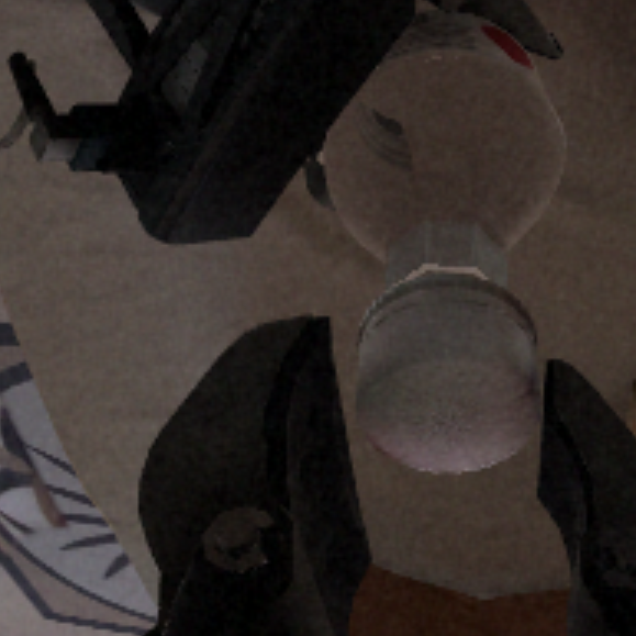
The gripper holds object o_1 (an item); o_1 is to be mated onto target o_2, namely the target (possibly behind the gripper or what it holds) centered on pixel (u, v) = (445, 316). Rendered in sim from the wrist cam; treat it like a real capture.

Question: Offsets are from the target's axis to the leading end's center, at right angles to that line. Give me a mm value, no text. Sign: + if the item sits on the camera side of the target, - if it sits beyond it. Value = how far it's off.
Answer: 4.9
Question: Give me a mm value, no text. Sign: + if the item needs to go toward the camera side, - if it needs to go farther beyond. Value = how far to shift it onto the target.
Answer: -4.9
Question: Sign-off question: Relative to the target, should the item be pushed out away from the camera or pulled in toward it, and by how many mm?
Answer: Out away from the camera, 4.9 mm
